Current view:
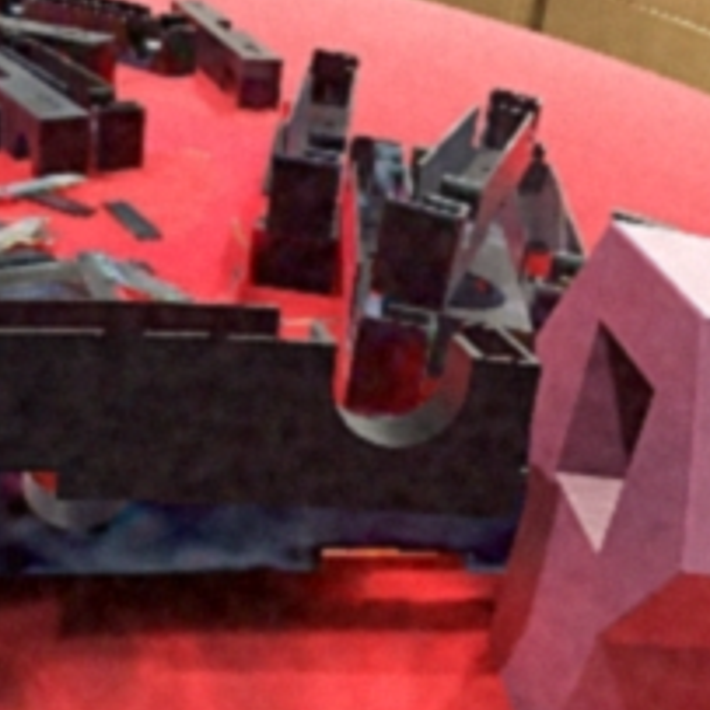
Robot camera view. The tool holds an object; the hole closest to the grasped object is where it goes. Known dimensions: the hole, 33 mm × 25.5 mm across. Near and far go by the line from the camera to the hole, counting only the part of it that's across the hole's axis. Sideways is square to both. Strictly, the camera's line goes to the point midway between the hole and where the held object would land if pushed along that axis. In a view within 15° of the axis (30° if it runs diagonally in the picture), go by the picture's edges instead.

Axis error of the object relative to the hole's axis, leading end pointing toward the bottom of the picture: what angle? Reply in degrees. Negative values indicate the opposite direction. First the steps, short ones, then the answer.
Leading end at (506, 421)
50 mm back along its center line: (226, 400)
If it were straight, that would be at (226, 400)
The difference has a component of 0.5 px toward the bottom of the picture
At about 5.85 px/mm, that's 0.5 / 5.85 = 0.1 mm
Its rear end leans asin(0.1 / 50) = 0° that way
Answer: 0
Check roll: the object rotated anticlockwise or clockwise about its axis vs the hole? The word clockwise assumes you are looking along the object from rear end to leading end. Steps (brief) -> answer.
Across its leading end, its midline runs from (491, 493) to (520, 344)
Matched to the hole, that would run from (487, 487) to (525, 350)
So it's rolled about 9° anticlockwise
Answer: anticlockwise
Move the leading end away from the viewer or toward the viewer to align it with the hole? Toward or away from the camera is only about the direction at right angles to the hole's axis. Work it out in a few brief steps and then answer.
Leading end at (506, 421), hole at (600, 434)
Gap along the axis ≈ 14.3 mm
Pushed straight in, it lands at (579, 429)
Its miss has a component of 21.8 px away from the viewer
Scale that way ≈ 2.36 px/mm
Offset = 21.8 / 2.36 = 9.2 mm
Answer: toward
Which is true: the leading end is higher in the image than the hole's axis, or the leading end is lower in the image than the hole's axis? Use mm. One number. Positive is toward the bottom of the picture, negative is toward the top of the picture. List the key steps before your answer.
Leading end at (506, 421), hole at (600, 434)
Gap along the axis ≈ 14.3 mm
Pushed straight in, it lands at (579, 429)
Its miss has a component of 3.0 px toward the top of the picture
Scale that way ≈ 5.6 px/mm
Offset = 3.0 / 5.6 = 0.5 mm
Answer: -0.5
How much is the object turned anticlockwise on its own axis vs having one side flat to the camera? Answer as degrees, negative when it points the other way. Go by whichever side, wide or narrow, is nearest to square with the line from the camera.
-20
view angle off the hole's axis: 64 degrees
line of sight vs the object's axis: 68 degrees
